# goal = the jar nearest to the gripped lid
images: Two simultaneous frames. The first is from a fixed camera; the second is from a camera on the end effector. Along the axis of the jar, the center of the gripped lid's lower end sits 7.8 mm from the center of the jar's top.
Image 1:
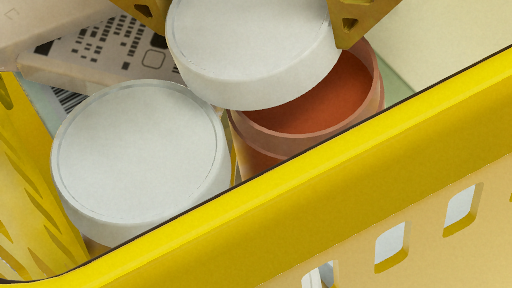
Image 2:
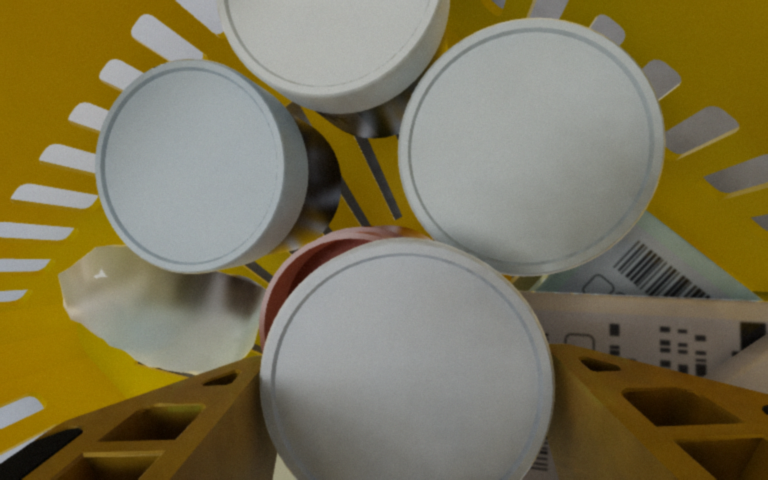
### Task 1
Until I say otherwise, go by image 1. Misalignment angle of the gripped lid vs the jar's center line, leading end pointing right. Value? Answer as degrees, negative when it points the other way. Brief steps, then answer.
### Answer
Leading end at (261, 41)
10 mm back along its center line: (253, 21)
If it were straight, that would be at (257, 21)
The difference has a component of 4.0 px left
At about 3.25 px/mm, that's 4.0 / 3.25 = 1.2 mm
Its tail end leans asin(1.2 / 10) = 7° that way, so its leading end points right
Final answer: +7

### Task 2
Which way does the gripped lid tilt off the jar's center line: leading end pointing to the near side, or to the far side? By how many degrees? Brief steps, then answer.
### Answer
If it were straight, the gripped lid would be seen about 39° from end-on
It's seen about 42° from end-on
Its tail end leans 42 - 39 = 3° to the far side, so its leading end points to the near side
Final answer: 3 degrees to the near side

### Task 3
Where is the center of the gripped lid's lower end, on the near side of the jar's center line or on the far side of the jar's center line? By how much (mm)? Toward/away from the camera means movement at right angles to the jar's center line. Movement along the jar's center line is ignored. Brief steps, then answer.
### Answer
Image 1: leading end at (261, 41), jar at (301, 74)
Image 2: leading end at (404, 362), jar at (352, 333)
Let g be the gap along the axis, d the offset away from image 1's camera, and s the offset to the right in image 1
s ≈ -10.7 mm
In image 1 it looks 12.0 mm out along the axis: 0.6 g + 0.8 d + 0.01 s = 12.0
In image 2 it looks 12.5 mm across the axis (right is positive): 0.94 d - 0.34 s = 12.5
Solving: g = 7.6 mm, d = 9.4 mm
Final answer: 9.4 mm to the far side
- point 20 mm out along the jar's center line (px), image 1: (295, 34)
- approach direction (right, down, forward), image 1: [0.12, 0.56, 0.82]
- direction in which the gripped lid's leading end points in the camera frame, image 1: [0.24, 0.58, 0.78]
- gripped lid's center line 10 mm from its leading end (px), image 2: (404, 379)
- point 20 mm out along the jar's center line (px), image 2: (326, 360)
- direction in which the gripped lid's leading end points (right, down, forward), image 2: [0.05, -0.04, 1.00]
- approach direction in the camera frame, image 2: [0.18, -0.04, 0.98]
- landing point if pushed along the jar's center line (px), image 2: (409, 351)
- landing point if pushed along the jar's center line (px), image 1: (263, 56)
